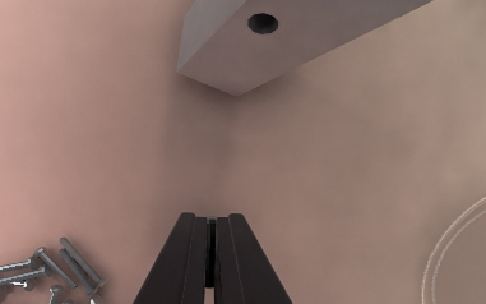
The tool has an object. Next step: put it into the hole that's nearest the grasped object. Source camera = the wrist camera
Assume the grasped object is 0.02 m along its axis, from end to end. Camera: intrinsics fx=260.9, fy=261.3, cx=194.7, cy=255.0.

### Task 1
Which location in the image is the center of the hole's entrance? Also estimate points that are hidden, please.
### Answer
(262, 24)
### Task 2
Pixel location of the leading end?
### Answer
(211, 215)
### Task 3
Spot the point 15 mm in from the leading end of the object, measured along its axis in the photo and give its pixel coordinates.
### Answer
(210, 269)
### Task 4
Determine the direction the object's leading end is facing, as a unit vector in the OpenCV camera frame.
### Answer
[0.03, -1.00, -0.04]
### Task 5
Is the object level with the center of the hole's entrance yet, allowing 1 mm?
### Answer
no
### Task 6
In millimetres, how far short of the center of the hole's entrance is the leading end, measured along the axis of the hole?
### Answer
43.3 mm
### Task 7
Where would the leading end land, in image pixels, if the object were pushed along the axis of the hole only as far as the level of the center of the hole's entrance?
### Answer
(246, 36)
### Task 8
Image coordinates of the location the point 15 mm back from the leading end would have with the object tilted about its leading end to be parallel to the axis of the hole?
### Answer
(201, 266)
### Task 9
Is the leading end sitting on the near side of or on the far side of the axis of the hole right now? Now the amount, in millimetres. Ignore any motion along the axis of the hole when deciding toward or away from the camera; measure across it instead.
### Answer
far side, 5.2 mm
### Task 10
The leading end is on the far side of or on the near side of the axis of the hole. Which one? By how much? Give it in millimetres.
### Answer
far side, 5.2 mm
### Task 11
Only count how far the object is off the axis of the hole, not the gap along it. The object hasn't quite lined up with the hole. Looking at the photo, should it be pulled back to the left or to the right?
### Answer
It should be pulled back to the right.
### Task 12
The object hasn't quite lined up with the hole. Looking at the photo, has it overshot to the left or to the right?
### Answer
It has overshot to the left.
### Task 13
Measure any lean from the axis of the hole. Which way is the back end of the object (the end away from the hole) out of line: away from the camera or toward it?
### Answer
Toward it
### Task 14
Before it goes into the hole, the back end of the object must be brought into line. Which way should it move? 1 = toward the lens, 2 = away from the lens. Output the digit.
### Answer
2
